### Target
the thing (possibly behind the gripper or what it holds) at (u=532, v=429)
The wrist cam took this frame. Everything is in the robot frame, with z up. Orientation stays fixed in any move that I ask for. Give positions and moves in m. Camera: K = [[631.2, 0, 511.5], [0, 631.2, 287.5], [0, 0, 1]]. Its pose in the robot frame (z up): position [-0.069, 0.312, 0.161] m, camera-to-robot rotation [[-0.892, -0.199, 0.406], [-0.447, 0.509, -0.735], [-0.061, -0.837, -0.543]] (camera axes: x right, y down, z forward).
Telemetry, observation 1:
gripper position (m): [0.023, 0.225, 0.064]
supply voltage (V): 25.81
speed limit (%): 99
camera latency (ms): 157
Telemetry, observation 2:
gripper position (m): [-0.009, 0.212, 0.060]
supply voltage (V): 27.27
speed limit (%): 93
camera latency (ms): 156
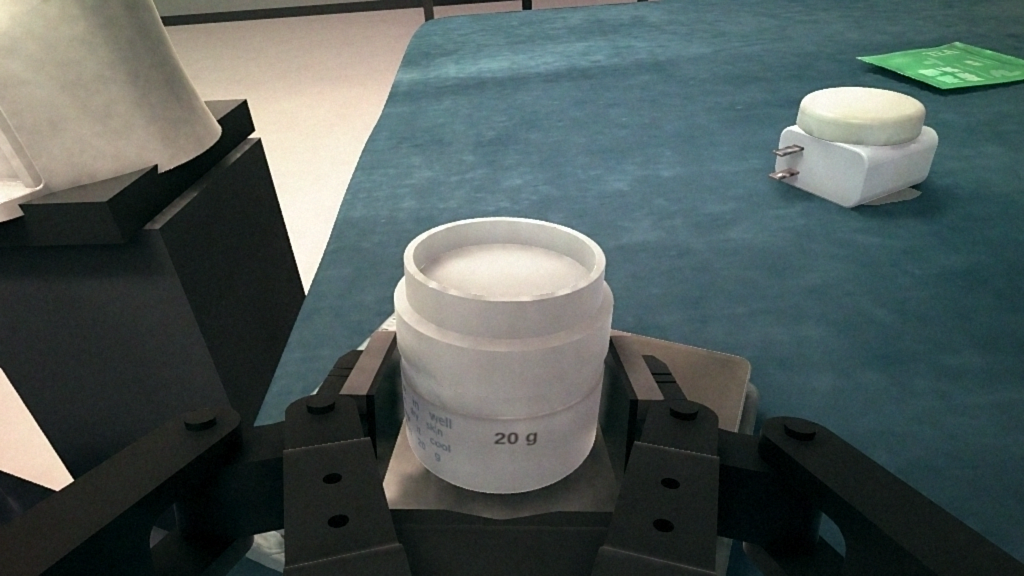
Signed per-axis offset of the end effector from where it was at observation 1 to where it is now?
[-0.032, -0.013, -0.004]
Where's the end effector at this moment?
[-0.009, 0.212, 0.060]
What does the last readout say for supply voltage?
27.27 V
